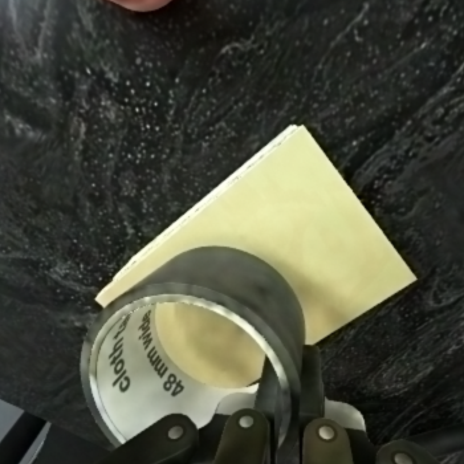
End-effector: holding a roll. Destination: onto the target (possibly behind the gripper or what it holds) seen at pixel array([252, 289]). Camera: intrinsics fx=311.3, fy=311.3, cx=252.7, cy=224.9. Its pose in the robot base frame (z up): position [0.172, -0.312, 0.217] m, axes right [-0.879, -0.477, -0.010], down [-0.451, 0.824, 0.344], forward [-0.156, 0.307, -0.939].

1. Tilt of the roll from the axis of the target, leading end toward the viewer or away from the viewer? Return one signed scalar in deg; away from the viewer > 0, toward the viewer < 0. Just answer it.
7
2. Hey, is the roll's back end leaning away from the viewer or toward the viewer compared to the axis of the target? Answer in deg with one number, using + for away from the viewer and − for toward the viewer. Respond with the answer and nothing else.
-7
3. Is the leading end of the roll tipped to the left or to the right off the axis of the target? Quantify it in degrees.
right, 10 degrees
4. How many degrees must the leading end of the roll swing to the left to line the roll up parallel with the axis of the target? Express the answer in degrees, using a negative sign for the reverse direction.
10
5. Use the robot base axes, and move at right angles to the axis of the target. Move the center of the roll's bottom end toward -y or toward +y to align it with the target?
-y
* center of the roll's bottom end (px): (220, 326)
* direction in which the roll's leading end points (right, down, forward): [0.18, -0.20, 0.96]
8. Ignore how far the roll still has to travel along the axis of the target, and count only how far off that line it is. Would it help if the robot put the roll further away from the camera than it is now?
No
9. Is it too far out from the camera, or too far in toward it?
Too far out from the camera, 9 mm.
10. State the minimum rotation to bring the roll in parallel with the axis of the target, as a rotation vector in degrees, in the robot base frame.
[-3, -12, 0]
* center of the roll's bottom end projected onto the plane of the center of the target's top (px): (224, 301)
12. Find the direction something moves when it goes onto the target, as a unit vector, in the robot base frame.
[0.00, 0.00, -1.00]
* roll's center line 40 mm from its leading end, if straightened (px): (210, 390)
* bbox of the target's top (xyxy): [92, 123, 418, 406]
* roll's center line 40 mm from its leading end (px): (193, 378)
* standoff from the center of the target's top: 0.023 m
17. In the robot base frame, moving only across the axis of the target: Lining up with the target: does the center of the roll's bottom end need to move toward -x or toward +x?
-x
